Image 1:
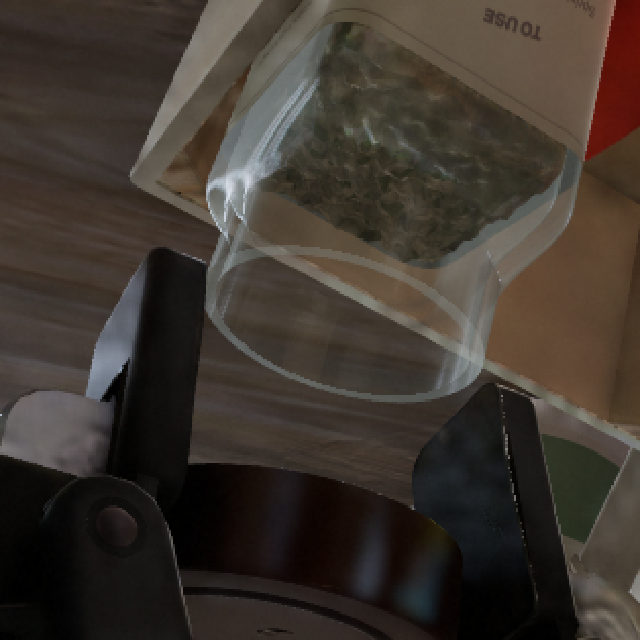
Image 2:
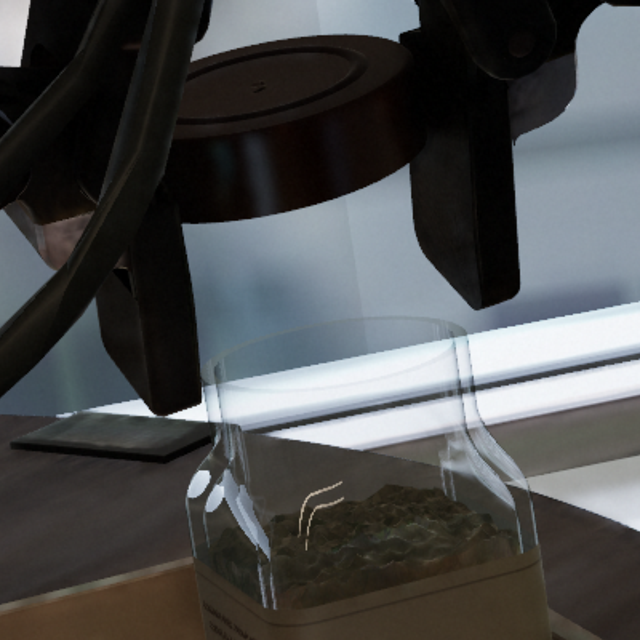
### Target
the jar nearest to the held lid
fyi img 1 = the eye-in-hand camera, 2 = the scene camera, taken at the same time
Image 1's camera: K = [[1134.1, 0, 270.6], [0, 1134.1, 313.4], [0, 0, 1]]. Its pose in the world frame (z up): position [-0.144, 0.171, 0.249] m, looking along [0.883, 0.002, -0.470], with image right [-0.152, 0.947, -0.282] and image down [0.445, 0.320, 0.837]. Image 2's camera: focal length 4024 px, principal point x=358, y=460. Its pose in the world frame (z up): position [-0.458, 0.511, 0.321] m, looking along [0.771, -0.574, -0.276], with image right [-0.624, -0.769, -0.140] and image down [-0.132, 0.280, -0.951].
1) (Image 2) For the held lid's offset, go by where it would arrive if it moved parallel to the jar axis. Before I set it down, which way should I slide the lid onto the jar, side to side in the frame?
Right
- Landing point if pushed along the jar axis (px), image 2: x=302, y=351

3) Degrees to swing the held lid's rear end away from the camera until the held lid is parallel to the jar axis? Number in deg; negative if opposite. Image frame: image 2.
5

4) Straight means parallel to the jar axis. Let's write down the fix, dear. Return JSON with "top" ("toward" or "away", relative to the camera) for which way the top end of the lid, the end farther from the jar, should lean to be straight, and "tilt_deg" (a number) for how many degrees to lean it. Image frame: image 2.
{"top": "away", "tilt_deg": 5}
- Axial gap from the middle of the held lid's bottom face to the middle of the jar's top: 27.2 mm
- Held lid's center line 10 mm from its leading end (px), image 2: x=260, y=100
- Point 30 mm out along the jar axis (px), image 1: x=276, y=541
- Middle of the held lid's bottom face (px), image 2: x=274, y=167
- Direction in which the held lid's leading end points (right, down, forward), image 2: [0.20, 0.91, 0.36]
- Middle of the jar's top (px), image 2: x=333, y=353
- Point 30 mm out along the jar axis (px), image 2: x=303, y=148
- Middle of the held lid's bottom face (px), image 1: x=285, y=536
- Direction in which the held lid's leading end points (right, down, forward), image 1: [0.17, -0.85, 0.50]
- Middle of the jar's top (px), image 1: x=339, y=330
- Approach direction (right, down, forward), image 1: [0.28, -0.84, 0.47]

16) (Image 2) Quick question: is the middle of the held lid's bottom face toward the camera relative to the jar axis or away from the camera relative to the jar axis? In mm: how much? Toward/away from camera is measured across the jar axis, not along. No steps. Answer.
Away, 3.8 mm

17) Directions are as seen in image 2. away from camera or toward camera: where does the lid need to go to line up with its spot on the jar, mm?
toward camera, 3.8 mm

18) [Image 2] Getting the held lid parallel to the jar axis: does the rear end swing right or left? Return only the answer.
Right

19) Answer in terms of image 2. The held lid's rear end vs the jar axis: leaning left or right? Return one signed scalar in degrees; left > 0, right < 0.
4
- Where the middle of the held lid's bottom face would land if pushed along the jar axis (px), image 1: x=340, y=351
